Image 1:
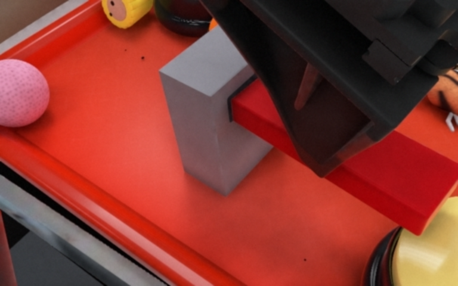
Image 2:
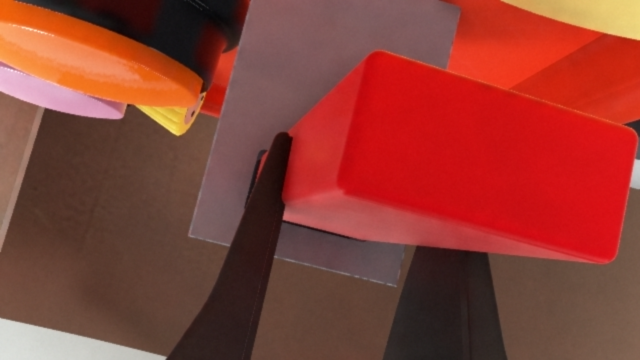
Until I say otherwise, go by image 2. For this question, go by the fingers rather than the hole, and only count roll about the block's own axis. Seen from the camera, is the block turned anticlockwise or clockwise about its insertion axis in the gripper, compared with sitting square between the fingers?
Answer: Clockwise
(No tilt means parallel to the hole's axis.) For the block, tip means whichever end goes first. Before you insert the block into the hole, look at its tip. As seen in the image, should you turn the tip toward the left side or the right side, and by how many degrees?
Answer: The right side, 4 degrees
